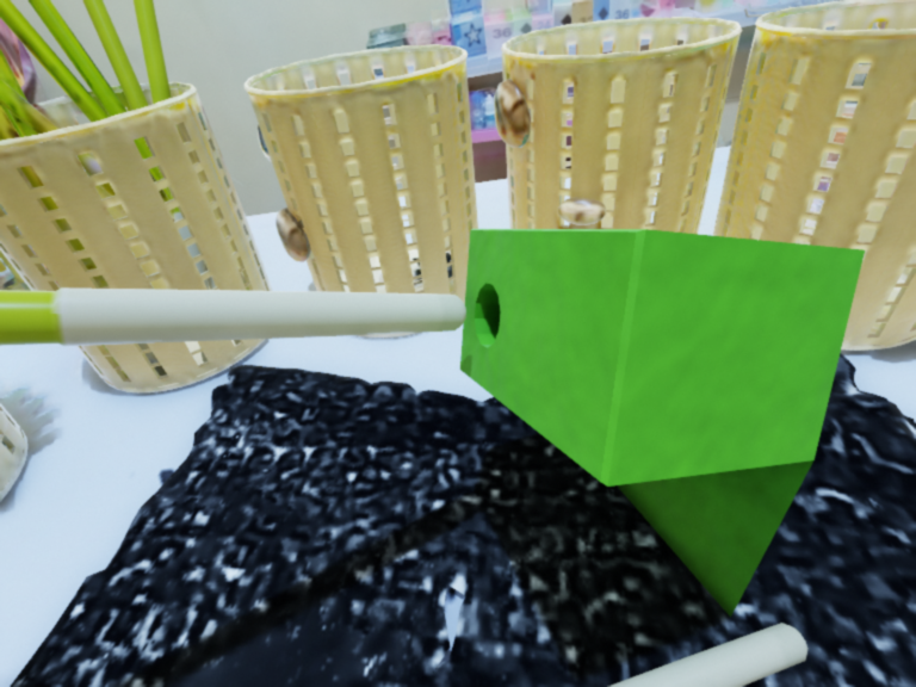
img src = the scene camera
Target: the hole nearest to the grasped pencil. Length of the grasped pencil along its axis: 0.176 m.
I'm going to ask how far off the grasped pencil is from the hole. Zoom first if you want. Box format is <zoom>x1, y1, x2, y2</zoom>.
<zoom>290, 210, 500, 420</zoom>
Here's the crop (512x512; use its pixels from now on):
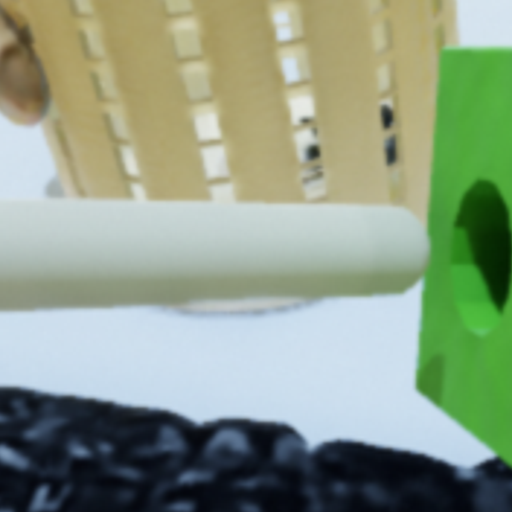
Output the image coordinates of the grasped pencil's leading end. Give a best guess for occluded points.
(413, 250)
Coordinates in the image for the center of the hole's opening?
(480, 257)
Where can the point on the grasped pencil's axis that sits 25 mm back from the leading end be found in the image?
(122, 253)
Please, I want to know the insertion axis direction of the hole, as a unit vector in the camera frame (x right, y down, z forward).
[0.94, 0.00, 0.34]
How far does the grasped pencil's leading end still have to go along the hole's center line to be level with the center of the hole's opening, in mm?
4.4 mm
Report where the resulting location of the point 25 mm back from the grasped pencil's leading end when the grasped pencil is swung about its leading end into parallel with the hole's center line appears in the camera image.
(105, 244)
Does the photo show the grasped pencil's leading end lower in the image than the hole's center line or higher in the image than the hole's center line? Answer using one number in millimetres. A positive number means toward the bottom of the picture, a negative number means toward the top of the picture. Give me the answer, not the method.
-0.5
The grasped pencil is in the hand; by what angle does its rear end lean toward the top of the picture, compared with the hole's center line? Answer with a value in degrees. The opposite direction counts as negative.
-1
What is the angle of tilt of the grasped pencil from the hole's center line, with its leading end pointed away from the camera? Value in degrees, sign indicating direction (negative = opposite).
13
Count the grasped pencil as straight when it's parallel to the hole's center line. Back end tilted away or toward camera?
toward
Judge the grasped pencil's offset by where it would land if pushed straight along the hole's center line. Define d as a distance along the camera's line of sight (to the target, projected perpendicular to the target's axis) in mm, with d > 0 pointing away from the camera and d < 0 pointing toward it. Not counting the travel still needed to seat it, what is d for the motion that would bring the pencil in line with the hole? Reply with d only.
-3.7
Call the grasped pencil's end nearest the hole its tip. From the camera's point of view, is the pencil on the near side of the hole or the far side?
The far side.
